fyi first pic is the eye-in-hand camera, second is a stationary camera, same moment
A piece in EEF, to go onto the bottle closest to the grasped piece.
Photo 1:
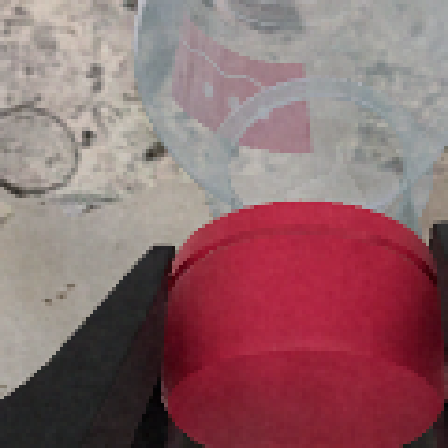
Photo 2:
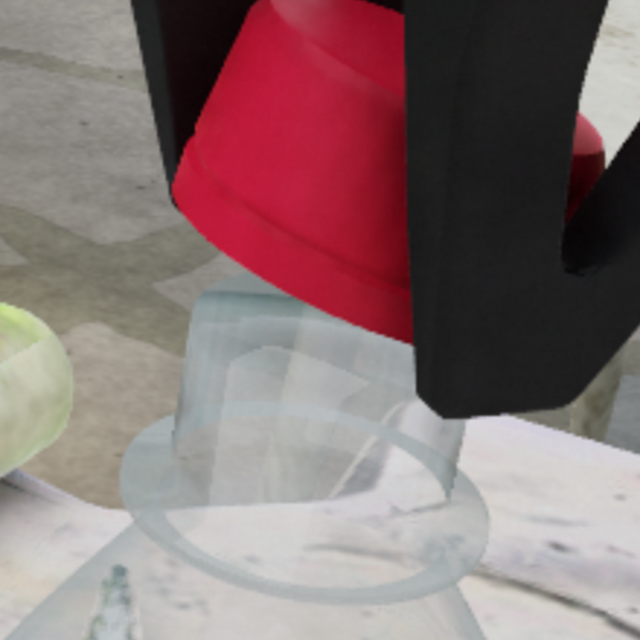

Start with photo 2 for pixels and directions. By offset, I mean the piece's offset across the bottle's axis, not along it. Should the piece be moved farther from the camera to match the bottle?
Yes
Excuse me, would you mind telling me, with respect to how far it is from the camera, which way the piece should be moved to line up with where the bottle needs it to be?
Farther from the camera
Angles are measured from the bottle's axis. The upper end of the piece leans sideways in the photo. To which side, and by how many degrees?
Right, 14°
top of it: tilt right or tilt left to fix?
left
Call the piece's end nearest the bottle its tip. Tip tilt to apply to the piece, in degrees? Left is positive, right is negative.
-14°
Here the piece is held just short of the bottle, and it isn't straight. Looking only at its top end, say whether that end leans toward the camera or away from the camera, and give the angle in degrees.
Away from the camera, 7°
